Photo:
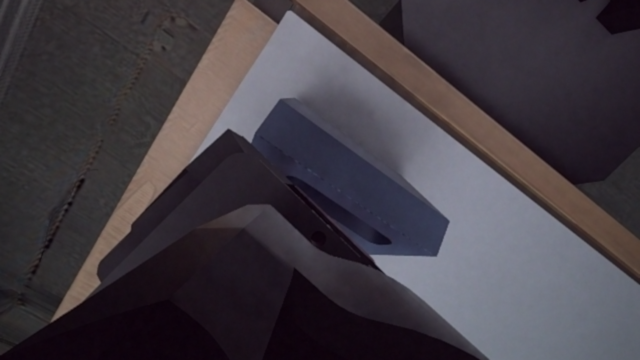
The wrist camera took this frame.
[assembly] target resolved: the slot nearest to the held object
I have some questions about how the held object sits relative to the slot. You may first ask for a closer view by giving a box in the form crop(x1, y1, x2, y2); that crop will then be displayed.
crop(250, 90, 440, 280)
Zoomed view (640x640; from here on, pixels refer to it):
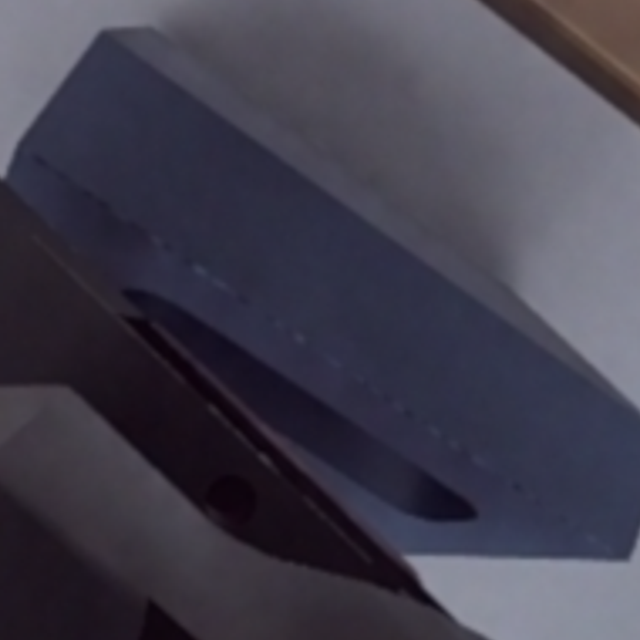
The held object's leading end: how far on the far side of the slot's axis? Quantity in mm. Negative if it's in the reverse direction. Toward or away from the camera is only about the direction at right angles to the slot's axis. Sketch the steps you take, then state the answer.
Leading end at (271, 452), slot at (291, 413)
Gap along the axis ≈ 8.5 mm
Pushed straight in, it lands at (292, 413)
Its miss has a component of 0.0 px to the far side
Scale that way ≈ 1.62 px/mm
Offset = 0.0 / 1.62 = 0.0 mm
Answer: 0.0
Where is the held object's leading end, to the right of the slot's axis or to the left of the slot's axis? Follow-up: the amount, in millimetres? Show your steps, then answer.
Leading end at (271, 452), slot at (291, 413)
Gap along the axis ≈ 8.5 mm
Pushed straight in, it lands at (292, 413)
Its miss has a component of 1.6 px right
Scale that way ≈ 5.4 px/mm
Offset = 1.6 / 5.4 = 0.3 mm
Answer: 0.3 mm right
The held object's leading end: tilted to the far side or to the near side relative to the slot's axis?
far side
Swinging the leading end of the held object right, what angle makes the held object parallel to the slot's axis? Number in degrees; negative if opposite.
-9
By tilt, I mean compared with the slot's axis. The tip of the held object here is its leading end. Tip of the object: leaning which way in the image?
Right
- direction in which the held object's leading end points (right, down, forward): [0.59, -0.66, 0.46]
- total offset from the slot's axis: 0.3 mm
